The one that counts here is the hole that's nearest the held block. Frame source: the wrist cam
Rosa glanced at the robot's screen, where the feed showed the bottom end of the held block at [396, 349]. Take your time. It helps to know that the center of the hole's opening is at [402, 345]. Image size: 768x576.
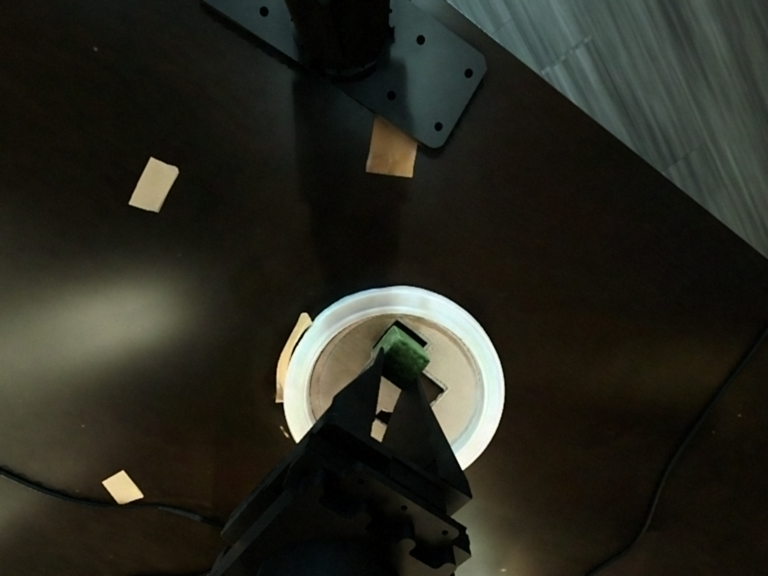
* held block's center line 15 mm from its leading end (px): [399, 356]
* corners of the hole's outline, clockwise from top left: [397, 316], [433, 342], [406, 374], [371, 349]
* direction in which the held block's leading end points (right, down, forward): [-0.09, -0.15, 0.99]
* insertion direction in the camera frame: [-0.02, -0.18, 0.98]
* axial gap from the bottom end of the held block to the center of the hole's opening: 0.41 cm
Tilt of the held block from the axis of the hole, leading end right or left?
left
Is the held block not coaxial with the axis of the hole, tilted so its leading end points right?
no
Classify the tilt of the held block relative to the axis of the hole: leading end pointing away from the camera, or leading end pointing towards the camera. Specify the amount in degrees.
1° away
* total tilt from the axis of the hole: 5°
